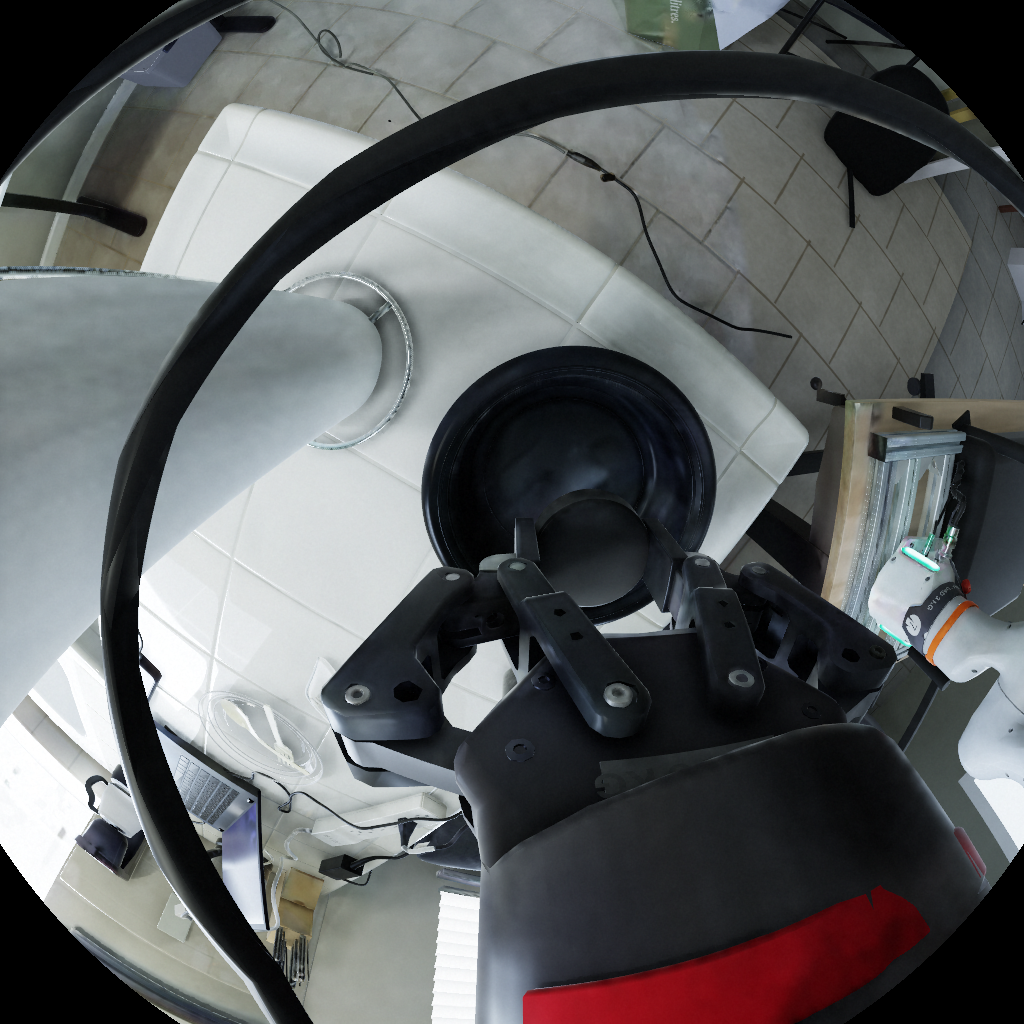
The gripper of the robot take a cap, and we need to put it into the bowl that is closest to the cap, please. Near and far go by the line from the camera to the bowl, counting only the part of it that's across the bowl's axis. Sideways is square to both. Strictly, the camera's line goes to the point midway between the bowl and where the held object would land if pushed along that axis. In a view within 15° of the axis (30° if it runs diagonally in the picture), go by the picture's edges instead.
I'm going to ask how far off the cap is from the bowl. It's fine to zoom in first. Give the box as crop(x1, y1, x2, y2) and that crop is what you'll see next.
crop(260, 180, 770, 690)
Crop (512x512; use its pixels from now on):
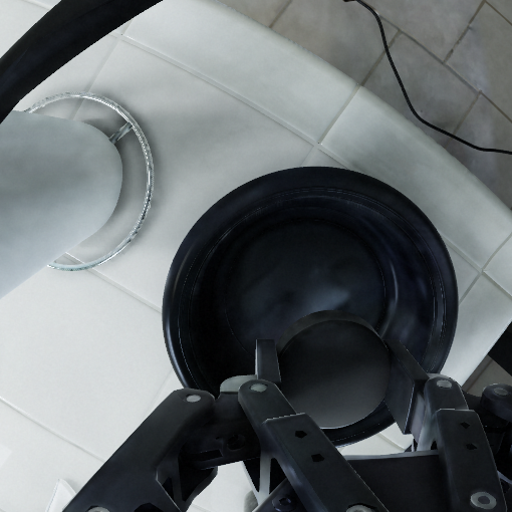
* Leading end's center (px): (328, 363)
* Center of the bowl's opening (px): (317, 327)
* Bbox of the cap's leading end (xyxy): [271, 309, 383, 412]
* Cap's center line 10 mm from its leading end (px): (332, 375)
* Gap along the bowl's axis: 76.9 mm
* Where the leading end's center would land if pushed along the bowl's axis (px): (306, 304)
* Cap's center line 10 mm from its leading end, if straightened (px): (332, 375)
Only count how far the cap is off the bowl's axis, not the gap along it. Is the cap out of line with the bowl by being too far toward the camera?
Yes
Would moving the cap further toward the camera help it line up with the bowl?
No
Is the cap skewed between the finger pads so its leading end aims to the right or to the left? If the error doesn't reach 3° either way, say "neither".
neither
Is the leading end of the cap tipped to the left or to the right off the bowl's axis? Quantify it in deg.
0°
